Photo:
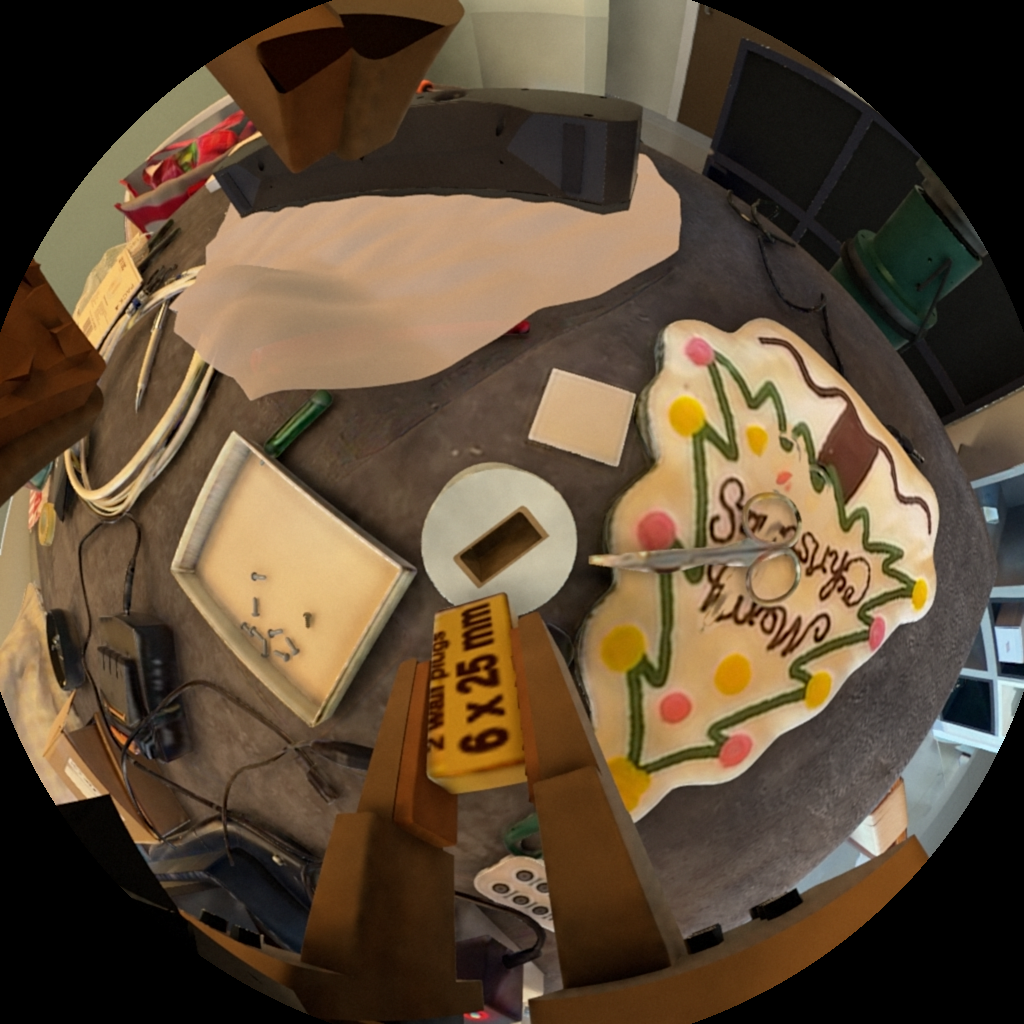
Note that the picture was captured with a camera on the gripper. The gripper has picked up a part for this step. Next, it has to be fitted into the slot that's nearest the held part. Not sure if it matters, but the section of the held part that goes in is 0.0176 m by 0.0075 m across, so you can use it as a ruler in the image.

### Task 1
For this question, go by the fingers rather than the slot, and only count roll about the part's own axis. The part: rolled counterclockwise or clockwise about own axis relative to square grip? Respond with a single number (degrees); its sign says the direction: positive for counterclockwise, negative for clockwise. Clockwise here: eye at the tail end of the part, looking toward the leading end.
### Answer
-6.8
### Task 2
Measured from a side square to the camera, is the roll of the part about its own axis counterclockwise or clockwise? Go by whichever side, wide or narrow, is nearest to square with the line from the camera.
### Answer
Counterclockwise
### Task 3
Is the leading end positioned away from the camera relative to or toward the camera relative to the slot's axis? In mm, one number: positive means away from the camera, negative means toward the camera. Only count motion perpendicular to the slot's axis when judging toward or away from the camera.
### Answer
+11.6
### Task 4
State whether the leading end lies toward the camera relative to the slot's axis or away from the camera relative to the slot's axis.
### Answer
Away
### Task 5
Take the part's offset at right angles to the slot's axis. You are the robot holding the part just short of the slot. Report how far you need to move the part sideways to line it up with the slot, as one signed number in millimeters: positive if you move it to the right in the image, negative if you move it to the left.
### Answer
+8.2 mm
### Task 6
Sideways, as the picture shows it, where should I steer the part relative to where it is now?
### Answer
Further right
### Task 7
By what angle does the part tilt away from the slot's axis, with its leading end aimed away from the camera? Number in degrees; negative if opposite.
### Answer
-15.2
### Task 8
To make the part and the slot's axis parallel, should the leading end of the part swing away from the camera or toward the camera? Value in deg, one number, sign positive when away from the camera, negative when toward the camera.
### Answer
+15.2
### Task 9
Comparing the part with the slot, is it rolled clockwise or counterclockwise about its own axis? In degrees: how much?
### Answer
17.6° clockwise
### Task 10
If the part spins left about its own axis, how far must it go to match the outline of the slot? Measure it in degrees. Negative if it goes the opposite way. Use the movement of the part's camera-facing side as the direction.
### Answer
+17.6
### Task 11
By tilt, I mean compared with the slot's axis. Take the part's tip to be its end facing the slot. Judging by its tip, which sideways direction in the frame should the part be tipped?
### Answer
Left
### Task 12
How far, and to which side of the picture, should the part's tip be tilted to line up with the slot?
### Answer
2.4° to the left
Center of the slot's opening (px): (500,547)
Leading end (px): (475,611)
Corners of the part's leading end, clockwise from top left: (434,609), (507,588), (516,611), (446,631)
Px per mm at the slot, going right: 4.1
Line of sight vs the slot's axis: 15.8°
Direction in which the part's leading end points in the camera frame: [-0.10, -0.42, 0.90]
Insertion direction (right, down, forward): [-0.11, -0.17, 0.98]
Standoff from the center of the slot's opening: 9.4 mm
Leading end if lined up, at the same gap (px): (504,558)
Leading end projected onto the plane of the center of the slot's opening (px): (474,595)
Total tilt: 15.4°
